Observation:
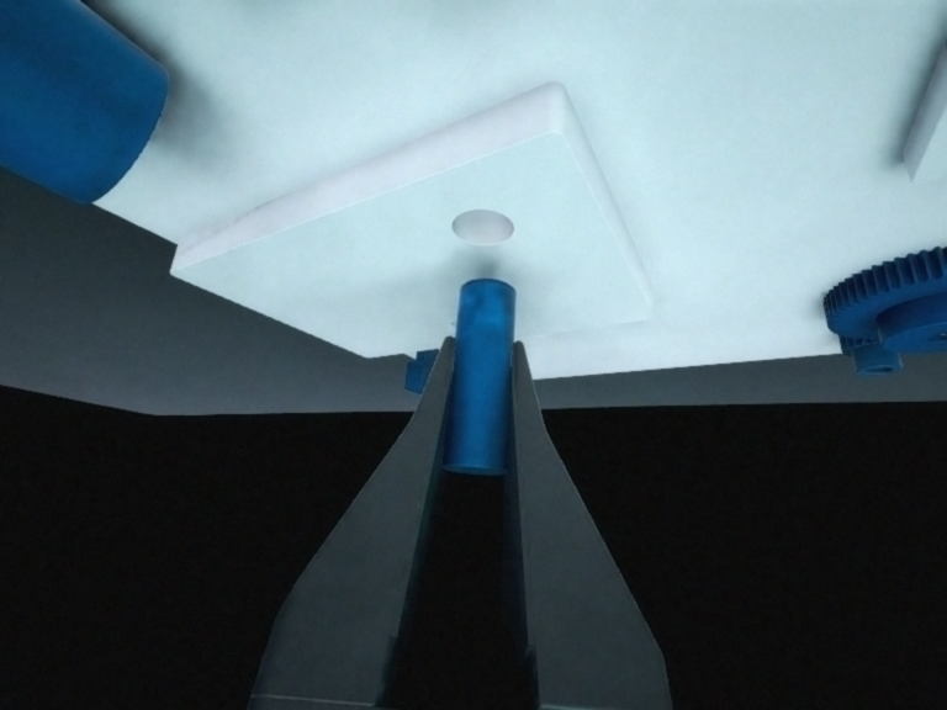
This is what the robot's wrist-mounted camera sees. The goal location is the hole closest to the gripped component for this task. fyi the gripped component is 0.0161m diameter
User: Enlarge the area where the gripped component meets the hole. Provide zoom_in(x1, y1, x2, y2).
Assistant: zoom_in(320, 110, 710, 500)
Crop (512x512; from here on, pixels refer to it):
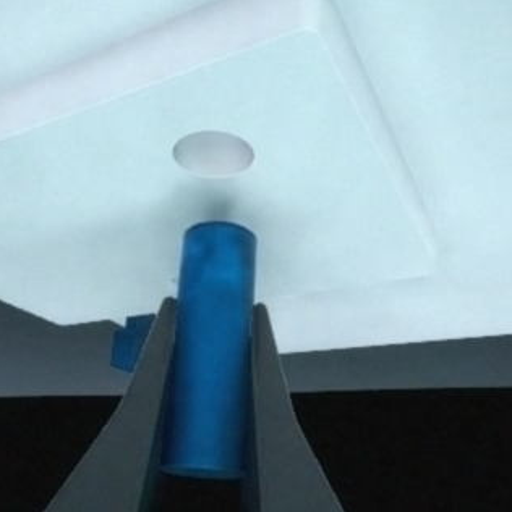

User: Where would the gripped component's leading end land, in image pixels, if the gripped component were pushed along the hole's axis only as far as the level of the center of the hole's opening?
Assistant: (224, 175)

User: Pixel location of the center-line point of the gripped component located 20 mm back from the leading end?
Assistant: (213, 325)

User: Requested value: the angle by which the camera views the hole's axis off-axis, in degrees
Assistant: 57 deg

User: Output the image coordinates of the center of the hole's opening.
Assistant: (213, 156)

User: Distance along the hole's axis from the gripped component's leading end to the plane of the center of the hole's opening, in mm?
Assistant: 15.6 mm

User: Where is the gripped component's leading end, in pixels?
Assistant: (220, 238)

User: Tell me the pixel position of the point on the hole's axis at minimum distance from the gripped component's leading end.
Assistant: (208, 222)

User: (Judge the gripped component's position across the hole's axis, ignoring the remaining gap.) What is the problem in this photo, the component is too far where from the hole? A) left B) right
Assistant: B

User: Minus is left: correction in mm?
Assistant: -2.6 mm

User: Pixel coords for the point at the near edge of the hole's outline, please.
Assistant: (214, 131)

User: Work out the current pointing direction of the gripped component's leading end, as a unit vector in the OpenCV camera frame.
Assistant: [0.08, -0.93, 0.35]

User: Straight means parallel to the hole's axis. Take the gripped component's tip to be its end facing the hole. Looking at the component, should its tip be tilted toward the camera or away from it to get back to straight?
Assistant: toward

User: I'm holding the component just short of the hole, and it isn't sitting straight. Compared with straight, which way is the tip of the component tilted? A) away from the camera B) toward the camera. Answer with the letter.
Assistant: A

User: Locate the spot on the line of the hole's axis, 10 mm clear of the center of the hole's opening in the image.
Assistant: (210, 197)

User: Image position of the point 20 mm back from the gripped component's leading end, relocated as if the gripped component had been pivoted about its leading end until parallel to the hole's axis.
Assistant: (214, 326)

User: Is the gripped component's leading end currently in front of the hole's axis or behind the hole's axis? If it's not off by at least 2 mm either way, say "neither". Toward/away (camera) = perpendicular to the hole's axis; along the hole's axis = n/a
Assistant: behind

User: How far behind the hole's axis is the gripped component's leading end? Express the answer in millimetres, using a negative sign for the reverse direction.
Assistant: 7.2
